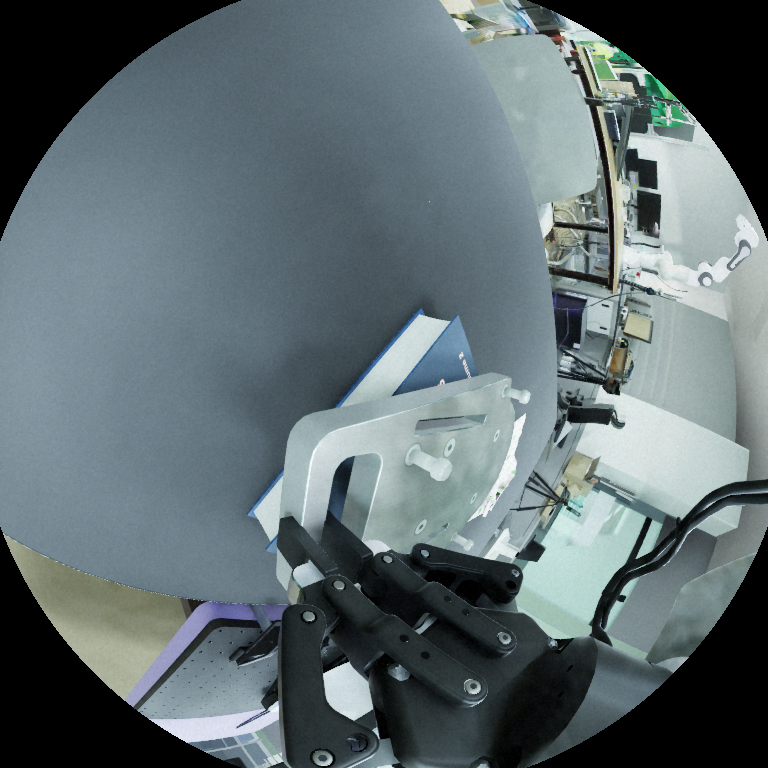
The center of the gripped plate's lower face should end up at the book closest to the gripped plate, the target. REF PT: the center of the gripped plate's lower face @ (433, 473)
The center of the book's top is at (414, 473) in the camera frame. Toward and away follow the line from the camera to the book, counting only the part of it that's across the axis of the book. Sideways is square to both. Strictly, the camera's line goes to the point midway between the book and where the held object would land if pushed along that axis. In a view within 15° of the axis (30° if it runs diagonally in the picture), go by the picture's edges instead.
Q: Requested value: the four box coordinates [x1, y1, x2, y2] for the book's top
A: [265, 314, 492, 571]
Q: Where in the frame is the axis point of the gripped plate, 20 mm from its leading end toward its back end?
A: (452, 483)
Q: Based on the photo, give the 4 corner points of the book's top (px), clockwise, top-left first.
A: (458, 314), (492, 422), (380, 571), (265, 551)
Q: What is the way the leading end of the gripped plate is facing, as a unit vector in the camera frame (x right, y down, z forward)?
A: [-0.70, -0.26, 0.67]
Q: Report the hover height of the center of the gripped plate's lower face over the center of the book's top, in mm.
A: 25
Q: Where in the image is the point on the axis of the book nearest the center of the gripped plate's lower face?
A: (433, 487)
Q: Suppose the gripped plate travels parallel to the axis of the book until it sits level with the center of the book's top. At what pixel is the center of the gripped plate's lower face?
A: (412, 460)
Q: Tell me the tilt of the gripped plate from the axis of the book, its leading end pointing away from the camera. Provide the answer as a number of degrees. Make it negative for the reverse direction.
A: -1
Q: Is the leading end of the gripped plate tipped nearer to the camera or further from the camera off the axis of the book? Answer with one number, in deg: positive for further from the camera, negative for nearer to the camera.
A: -1
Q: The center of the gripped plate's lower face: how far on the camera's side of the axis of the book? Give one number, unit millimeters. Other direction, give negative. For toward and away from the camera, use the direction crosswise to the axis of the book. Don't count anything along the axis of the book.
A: +17
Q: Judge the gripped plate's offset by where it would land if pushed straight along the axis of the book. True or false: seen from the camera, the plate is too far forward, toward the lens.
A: True
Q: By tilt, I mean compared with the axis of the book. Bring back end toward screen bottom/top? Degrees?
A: Toward screen bottom, 4°
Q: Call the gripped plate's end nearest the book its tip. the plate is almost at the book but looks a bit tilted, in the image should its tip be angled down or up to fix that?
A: its tip should be angled up.
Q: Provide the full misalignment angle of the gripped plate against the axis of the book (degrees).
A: 4
